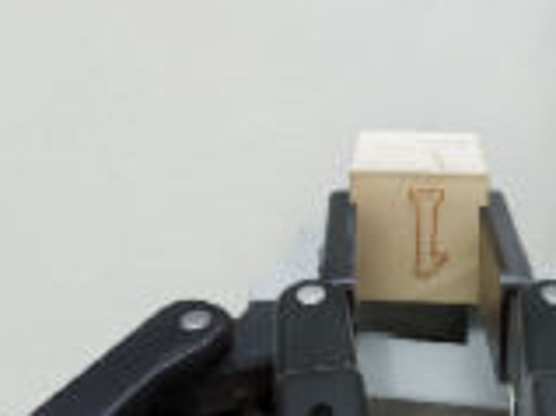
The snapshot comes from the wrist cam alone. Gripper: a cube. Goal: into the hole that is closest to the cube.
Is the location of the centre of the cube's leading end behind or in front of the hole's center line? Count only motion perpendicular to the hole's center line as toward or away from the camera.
behind
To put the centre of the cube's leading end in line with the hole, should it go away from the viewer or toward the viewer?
toward
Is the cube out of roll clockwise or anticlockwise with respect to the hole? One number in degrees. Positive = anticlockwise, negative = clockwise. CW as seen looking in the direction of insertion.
+4
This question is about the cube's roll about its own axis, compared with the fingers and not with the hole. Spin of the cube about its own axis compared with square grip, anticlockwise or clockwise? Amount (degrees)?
clockwise, 3 deg
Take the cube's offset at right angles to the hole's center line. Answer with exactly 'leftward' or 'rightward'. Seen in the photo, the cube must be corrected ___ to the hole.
leftward
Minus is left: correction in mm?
-4.0 mm
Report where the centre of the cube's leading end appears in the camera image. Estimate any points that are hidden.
(417, 270)
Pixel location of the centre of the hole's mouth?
(401, 301)
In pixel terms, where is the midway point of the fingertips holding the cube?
(415, 227)
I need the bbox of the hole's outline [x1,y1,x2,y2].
[323, 265, 467, 345]
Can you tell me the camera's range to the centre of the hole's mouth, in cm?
17.9 cm
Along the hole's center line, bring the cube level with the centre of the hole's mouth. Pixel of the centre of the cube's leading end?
(417, 291)
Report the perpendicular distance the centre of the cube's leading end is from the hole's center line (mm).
6.0 mm
